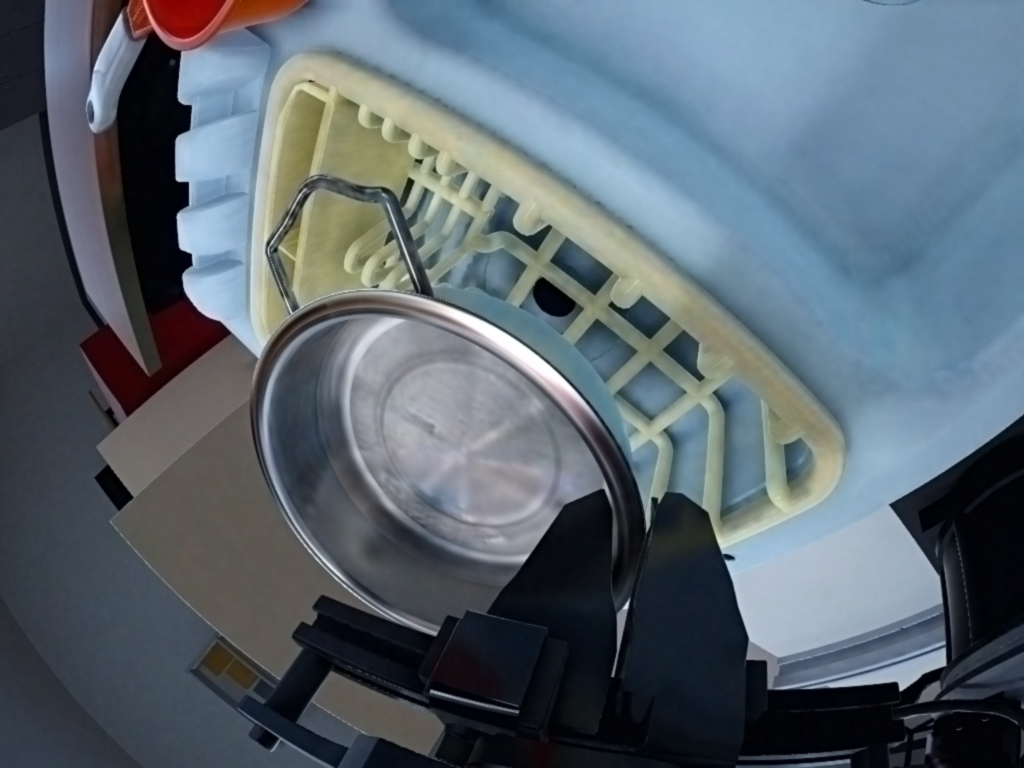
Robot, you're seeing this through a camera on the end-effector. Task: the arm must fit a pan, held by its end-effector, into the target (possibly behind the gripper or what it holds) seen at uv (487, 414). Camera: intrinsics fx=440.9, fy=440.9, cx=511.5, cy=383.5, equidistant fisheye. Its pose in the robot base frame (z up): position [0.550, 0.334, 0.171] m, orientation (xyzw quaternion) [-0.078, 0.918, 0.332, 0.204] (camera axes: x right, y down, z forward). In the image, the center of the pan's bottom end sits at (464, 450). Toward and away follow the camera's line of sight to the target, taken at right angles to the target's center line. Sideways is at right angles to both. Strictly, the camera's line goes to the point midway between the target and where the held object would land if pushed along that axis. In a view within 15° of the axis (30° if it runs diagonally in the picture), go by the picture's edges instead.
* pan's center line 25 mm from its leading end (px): (419, 506)
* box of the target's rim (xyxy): [288, 88, 837, 590]
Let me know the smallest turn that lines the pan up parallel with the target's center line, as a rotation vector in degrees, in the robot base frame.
[-14, 5, 0]
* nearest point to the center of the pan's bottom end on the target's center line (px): (462, 448)
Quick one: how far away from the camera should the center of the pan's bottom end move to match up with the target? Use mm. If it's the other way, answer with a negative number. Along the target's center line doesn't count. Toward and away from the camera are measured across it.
-0.5
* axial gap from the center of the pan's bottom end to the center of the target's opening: 14.8 mm
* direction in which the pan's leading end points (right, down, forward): [0.33, -0.40, 0.86]
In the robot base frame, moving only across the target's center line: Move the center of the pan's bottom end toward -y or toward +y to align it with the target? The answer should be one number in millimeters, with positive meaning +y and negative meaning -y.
-0.8
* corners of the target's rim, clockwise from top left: (337, 88), (837, 477), (577, 590), (288, 371)
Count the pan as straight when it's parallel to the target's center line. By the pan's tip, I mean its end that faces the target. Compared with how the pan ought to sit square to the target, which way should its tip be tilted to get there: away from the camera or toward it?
Toward it
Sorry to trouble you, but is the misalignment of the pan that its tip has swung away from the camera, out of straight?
Yes
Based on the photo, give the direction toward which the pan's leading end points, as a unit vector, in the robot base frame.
[0.09, 0.24, -0.97]
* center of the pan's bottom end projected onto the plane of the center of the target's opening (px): (489, 416)
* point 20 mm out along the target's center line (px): (452, 461)
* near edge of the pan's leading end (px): (554, 331)
